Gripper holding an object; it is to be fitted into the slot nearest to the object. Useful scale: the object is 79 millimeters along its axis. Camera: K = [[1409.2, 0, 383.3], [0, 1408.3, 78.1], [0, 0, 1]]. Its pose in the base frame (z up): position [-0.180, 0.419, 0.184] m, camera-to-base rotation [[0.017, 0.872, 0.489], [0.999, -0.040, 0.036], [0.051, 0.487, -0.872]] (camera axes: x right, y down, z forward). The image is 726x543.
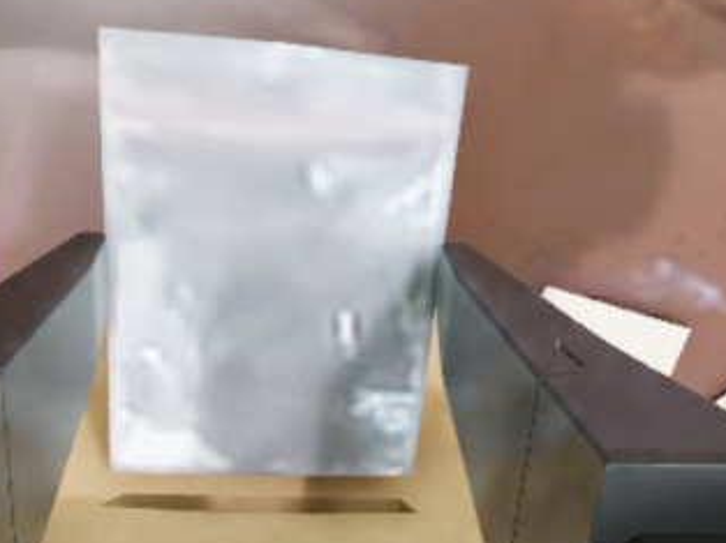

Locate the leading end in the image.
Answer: (262, 473)
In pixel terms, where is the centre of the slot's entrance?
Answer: (259, 504)
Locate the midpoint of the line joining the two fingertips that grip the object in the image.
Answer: (279, 257)
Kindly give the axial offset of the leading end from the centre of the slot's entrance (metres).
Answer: 0.0036 m
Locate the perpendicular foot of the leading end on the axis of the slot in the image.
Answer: (260, 488)
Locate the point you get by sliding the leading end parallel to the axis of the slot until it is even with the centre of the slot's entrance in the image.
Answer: (261, 490)
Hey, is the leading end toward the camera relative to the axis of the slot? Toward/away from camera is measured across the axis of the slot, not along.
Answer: No
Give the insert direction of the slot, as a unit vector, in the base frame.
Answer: [1.00, -0.10, 0.00]
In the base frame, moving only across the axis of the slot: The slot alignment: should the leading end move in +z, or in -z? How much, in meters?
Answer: +z, 0.0031 m
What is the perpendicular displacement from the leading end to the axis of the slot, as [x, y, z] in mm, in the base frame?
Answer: [0.0, -0.2, 3.1]
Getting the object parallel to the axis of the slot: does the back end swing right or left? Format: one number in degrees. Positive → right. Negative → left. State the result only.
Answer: +1
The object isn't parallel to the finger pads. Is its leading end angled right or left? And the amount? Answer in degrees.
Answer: Right, 1°
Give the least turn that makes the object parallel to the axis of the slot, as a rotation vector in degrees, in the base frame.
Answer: [0, 0, -1]
